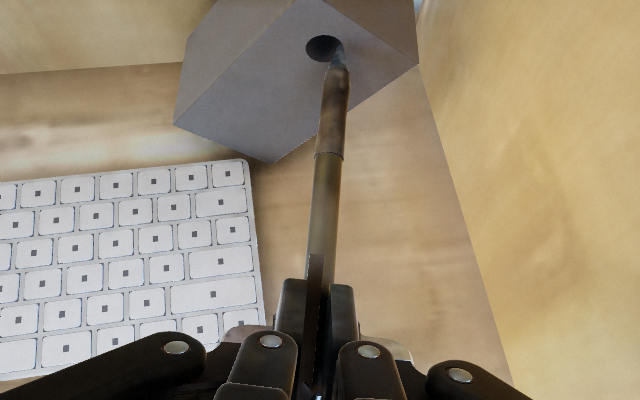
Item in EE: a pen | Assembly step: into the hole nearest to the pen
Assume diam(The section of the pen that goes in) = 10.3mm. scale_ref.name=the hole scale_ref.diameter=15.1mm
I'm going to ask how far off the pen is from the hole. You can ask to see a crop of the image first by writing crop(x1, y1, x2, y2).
crop(270, 0, 420, 150)
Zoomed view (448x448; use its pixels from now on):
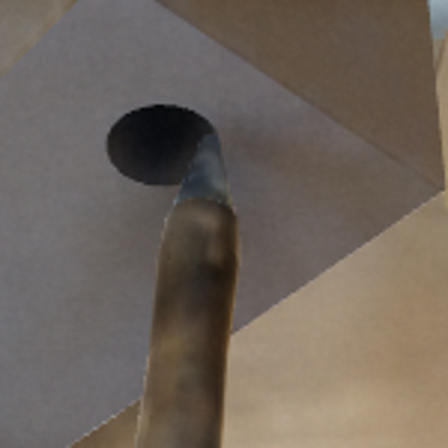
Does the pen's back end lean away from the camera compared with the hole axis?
yes
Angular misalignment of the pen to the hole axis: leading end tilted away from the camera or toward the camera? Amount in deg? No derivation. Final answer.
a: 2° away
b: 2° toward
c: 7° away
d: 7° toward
b
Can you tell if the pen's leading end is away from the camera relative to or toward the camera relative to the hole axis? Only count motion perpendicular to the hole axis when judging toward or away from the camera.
toward
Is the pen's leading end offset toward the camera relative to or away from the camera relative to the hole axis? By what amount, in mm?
toward, 3.5 mm
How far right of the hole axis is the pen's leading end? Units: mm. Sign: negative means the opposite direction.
6.2
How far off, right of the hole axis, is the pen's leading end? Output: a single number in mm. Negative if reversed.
6.2
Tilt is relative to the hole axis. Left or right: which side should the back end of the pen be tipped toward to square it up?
Right
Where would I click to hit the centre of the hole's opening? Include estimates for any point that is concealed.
(163,147)
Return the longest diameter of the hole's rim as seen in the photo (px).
114 px
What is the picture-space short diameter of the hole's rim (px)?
81 px
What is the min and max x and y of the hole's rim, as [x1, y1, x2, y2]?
[106, 105, 219, 186]
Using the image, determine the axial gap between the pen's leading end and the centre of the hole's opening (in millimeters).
2.0 mm
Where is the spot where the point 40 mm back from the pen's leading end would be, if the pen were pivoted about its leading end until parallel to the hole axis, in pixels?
(211,397)
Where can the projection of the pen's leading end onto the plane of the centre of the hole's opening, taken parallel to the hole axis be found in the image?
(210,127)
